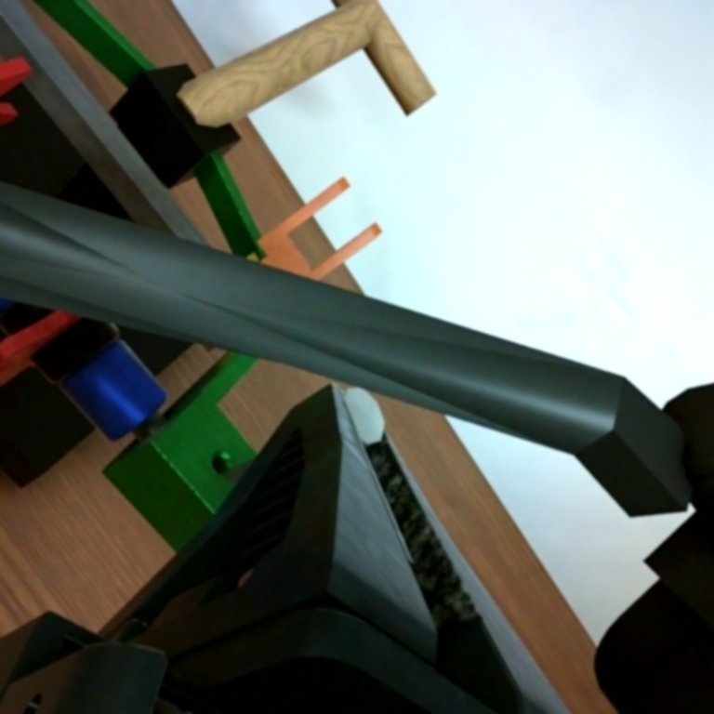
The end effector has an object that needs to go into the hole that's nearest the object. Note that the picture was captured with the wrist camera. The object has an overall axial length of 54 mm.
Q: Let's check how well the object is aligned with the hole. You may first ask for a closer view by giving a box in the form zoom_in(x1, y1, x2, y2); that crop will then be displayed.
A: zoom_in(150, 430, 260, 540)
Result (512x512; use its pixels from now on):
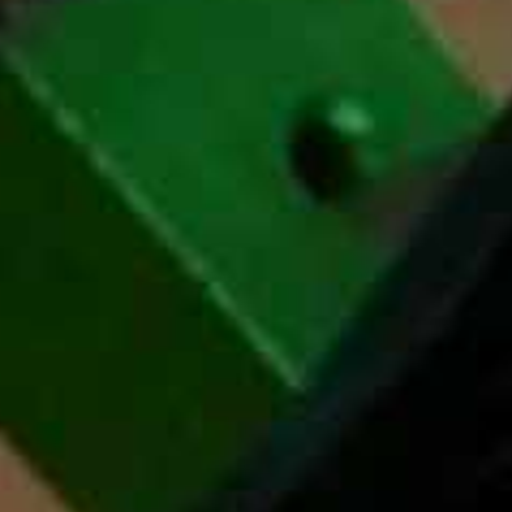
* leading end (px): [356, 227]
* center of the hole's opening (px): [333, 153]
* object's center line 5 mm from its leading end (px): [406, 204]
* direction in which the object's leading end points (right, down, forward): [-0.73, 0.40, 0.56]
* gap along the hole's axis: 8.1 mm
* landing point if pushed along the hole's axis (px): [277, 264]
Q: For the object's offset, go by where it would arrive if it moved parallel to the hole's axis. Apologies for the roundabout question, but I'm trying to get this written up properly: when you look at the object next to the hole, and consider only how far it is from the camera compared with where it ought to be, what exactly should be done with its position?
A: Move it farther from the camera
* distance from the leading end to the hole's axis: 9.4 mm
